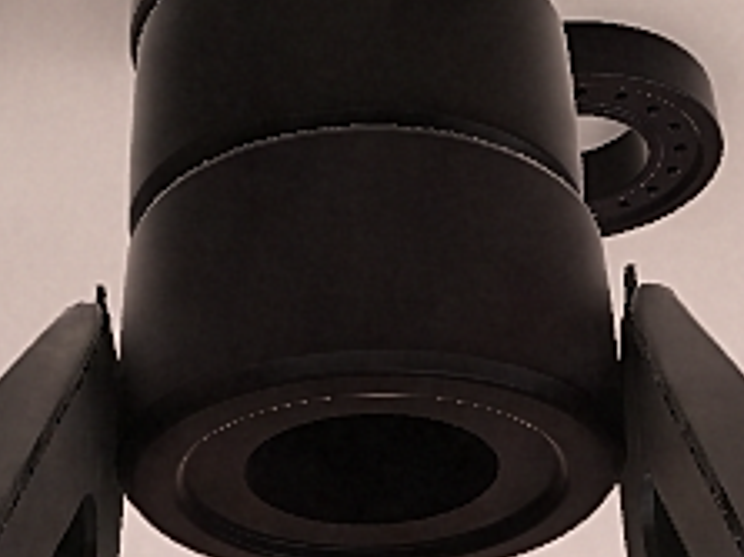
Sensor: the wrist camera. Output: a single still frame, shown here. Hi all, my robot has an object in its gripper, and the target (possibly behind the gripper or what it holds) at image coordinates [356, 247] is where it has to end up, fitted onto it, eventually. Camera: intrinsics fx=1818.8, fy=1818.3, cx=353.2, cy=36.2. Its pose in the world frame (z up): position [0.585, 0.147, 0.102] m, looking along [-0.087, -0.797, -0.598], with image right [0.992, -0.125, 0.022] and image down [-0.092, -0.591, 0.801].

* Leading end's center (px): [364, 258]
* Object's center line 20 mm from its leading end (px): [370, 453]
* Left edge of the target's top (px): [131, 253]
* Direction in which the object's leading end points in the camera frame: [-0.02, -0.78, 0.62]
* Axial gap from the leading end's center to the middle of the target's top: 3.4 mm
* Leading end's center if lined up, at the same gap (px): [357, 278]
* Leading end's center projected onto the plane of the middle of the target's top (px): [363, 227]

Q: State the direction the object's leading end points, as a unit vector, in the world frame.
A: [0.00, -0.03, -1.00]

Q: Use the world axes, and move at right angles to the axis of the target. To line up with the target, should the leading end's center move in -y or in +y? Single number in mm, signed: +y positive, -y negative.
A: -3.6

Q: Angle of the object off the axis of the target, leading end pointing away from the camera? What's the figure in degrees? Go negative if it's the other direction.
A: 1.8

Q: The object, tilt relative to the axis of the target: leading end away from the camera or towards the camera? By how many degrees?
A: Away, 1.8°

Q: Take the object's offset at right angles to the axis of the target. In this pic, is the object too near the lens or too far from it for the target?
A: Too near

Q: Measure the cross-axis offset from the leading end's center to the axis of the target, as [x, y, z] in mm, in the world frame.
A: [-1.2, -3.6, 0.0]

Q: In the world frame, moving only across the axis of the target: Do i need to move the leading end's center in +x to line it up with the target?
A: No

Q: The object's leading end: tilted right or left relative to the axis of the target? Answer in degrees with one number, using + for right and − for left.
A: 0.0
